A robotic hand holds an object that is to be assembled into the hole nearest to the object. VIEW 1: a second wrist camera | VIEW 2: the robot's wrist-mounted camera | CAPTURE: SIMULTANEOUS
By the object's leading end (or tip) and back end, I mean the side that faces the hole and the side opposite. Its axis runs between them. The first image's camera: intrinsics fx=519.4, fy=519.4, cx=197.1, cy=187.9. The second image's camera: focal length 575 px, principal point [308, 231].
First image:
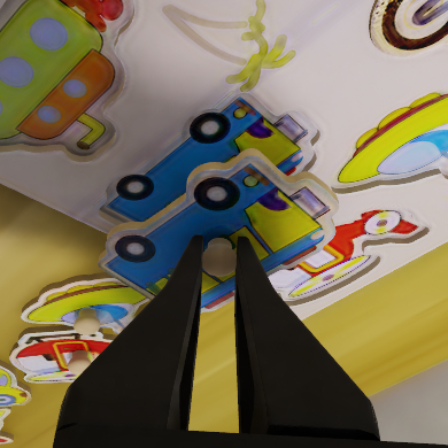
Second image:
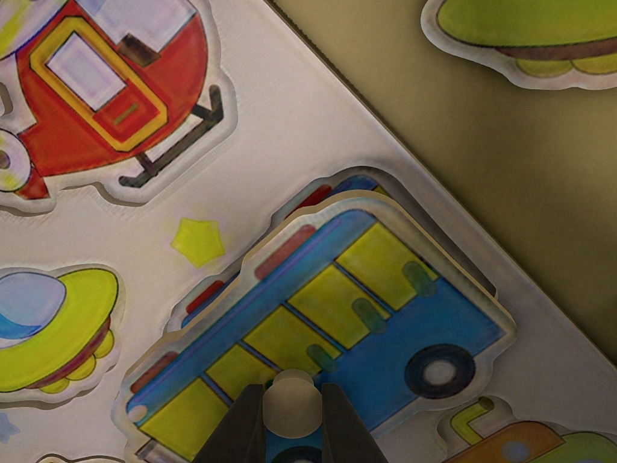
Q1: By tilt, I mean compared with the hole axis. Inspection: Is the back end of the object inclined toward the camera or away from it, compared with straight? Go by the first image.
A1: The back end is inclined 6.4° toward the camera.
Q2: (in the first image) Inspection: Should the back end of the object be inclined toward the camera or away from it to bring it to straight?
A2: The back end should be inclined 6.4° away from the camera.
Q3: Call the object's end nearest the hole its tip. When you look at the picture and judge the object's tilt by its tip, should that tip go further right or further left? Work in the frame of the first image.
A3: The tip should go further left.
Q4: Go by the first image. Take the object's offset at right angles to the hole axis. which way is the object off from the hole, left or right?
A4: left
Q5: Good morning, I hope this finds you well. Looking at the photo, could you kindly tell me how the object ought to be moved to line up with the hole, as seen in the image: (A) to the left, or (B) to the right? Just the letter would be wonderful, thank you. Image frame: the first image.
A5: B
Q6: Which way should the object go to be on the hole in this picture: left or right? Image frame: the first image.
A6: right
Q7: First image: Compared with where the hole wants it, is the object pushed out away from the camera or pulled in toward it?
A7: Pushed out
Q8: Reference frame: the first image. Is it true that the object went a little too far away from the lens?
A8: Yes
